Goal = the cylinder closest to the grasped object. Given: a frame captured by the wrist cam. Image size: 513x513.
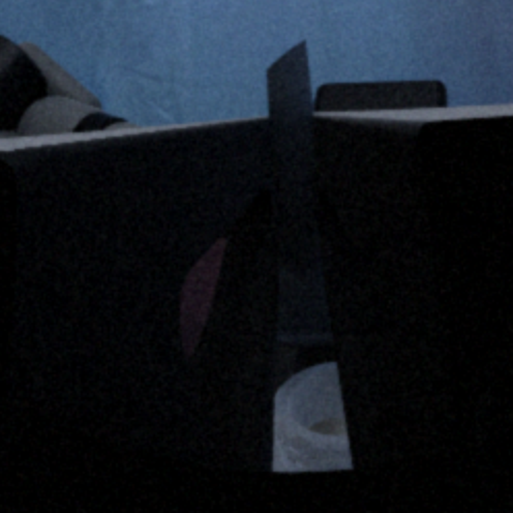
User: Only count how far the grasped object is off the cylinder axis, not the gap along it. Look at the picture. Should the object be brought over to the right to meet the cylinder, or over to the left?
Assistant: right

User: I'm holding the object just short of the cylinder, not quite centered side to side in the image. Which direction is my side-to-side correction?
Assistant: Rightward.

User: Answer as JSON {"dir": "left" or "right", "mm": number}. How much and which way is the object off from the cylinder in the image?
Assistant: {"dir": "left", "mm": 4}

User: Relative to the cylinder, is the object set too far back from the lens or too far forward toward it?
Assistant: Too far back from the lens, 8 mm.

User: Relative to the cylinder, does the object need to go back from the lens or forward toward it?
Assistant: Forward toward the lens, 8 mm.
